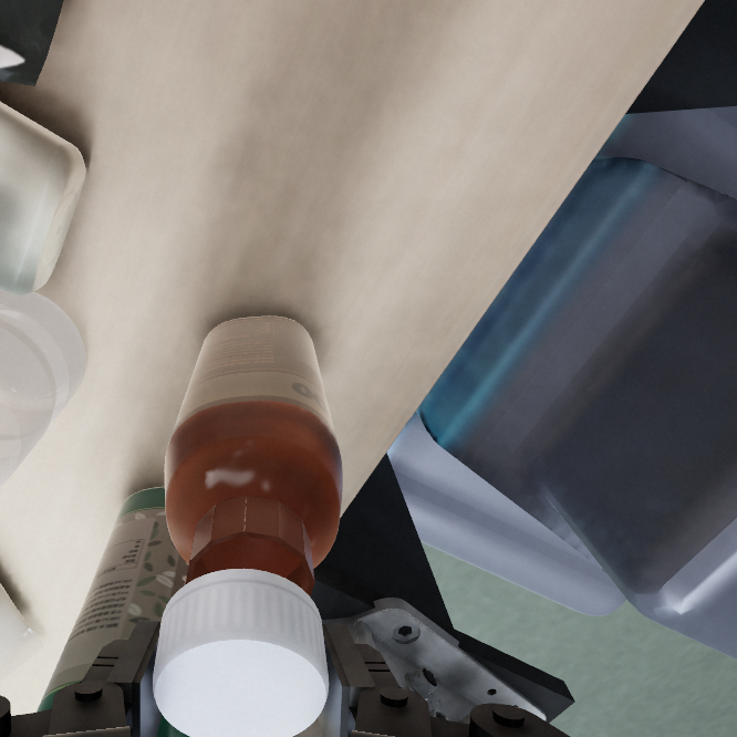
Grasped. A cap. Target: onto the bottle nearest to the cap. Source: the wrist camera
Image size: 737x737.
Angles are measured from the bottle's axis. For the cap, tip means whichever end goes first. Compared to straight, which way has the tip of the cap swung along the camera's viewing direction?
Toward the camera

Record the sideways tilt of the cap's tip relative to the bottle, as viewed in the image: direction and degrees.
Left, 2°

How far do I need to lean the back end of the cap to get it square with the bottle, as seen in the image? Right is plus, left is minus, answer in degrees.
-2°

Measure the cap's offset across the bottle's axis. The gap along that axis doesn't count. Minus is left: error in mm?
-1 mm

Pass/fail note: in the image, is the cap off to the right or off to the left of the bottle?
Off to the left

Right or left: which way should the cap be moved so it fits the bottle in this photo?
right

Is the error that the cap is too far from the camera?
Yes
